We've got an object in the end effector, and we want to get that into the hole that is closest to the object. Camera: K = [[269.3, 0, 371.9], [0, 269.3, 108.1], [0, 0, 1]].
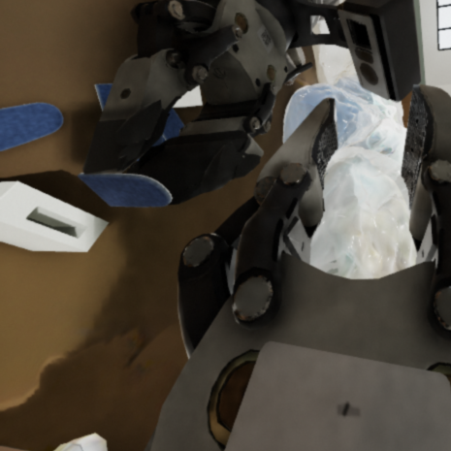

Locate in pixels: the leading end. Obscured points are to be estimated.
(96,190)
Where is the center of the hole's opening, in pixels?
(59,223)
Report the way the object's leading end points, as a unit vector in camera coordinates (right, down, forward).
[-0.97, 0.05, 0.22]
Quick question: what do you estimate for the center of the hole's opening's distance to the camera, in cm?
19.3 cm
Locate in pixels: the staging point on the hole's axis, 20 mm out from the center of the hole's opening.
(93,222)
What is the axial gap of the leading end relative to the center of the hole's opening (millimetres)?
26.7
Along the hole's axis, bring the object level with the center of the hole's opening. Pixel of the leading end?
(48,191)
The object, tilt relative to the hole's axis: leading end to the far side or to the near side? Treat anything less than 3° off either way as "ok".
ok
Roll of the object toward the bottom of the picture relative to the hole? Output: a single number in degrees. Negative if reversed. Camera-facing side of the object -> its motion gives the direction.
-12
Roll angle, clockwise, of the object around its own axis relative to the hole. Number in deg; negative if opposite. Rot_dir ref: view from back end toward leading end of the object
12
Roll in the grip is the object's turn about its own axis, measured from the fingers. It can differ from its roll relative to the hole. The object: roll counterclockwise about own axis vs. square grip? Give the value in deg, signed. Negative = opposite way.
-12
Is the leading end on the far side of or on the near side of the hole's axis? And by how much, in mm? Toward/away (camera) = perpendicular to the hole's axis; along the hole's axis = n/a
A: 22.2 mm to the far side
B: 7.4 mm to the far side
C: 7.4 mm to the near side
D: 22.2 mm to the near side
C
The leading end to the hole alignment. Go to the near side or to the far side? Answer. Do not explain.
Far side
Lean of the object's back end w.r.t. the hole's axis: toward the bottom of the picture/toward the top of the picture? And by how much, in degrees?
2° down
